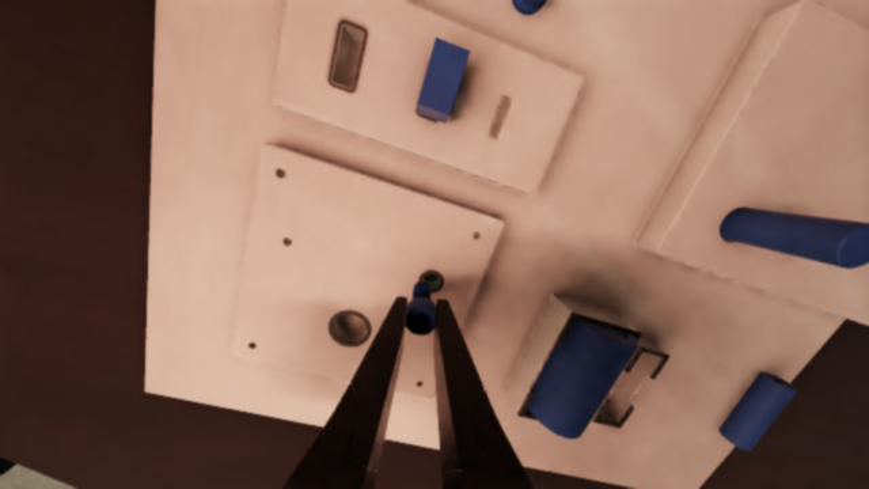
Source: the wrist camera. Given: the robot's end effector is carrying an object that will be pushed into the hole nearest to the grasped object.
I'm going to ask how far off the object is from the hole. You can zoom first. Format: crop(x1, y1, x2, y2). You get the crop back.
crop(350, 220, 490, 360)
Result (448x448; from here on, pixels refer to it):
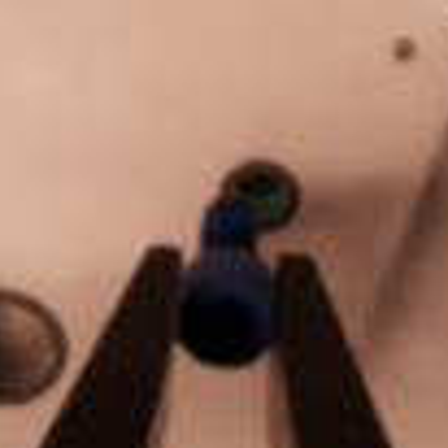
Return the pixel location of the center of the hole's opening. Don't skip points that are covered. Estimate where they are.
[259, 198]
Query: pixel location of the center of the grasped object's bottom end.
[228, 220]
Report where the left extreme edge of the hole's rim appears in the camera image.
[230, 199]
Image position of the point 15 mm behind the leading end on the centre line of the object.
[228, 271]
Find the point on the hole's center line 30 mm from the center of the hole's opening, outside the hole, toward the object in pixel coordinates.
[266, 305]
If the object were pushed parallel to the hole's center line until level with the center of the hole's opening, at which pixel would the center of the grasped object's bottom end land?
[228, 212]
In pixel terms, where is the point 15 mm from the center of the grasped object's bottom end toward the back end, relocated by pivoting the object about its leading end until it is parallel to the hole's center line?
[227, 271]
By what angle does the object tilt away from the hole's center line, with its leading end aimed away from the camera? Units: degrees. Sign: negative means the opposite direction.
0
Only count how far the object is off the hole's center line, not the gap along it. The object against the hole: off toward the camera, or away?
away
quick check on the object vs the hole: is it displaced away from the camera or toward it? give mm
away from the camera, 2.3 mm
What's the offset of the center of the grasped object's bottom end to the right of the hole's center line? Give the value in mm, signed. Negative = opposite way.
-4.8
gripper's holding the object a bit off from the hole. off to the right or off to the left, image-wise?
to the left
